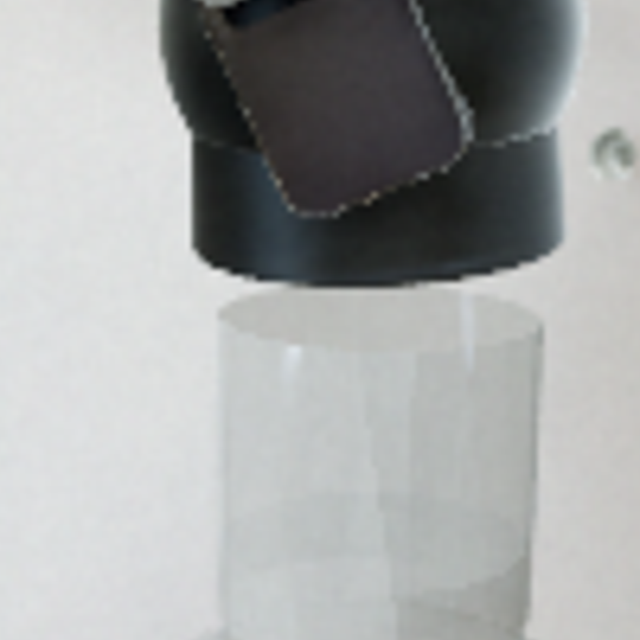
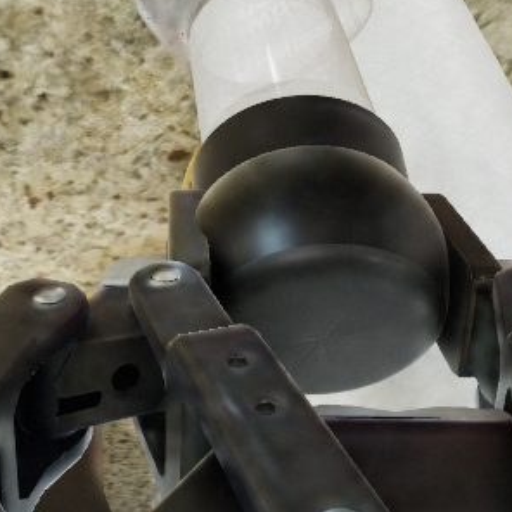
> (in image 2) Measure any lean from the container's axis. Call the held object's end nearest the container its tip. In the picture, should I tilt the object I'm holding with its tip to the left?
Yes

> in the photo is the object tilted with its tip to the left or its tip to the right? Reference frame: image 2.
right

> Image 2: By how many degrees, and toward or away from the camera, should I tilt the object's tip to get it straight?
4 degrees, toward the camera.

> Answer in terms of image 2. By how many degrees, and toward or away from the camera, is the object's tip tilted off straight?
4 degrees, away from the camera.
